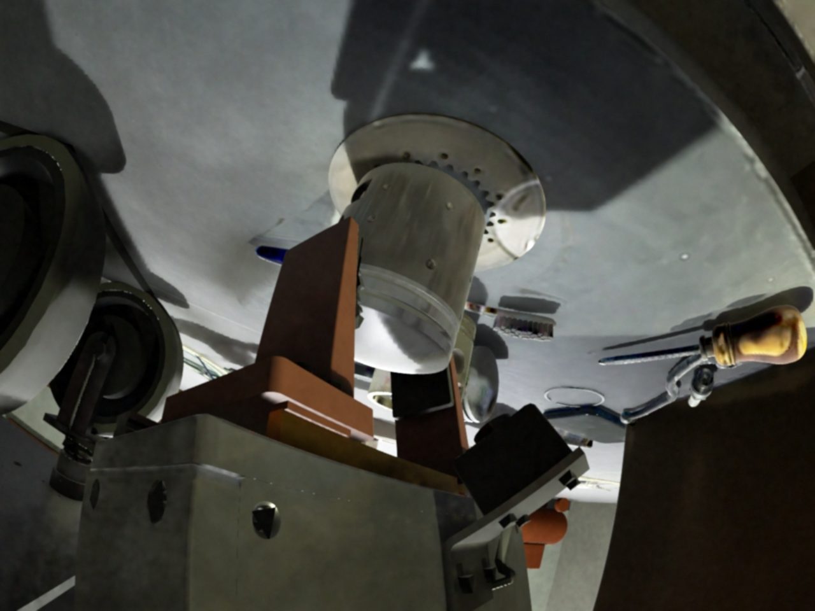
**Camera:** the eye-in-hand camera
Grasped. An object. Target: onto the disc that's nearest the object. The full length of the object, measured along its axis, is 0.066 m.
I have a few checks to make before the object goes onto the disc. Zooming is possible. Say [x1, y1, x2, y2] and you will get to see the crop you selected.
[190, 0, 660, 470]
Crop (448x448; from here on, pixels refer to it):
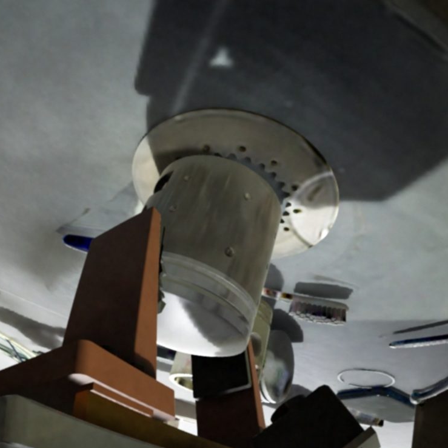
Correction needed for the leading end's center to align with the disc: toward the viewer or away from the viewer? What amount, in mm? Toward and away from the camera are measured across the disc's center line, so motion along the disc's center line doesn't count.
1.2 mm away
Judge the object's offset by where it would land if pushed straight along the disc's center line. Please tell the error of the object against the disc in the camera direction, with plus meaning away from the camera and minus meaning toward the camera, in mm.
-1.2 mm
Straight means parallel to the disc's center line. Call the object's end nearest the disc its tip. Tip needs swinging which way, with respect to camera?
Away from the camera.
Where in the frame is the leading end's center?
(218, 204)
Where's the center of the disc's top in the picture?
(231, 199)
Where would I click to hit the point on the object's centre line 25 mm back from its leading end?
(201, 248)
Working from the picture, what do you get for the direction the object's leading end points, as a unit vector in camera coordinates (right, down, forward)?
[0.30, -0.85, 0.42]
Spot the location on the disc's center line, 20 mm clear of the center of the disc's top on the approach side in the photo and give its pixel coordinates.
(222, 232)
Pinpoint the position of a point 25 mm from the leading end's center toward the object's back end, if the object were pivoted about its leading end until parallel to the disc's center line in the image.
(204, 248)
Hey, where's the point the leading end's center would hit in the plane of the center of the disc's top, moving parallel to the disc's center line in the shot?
(221, 194)
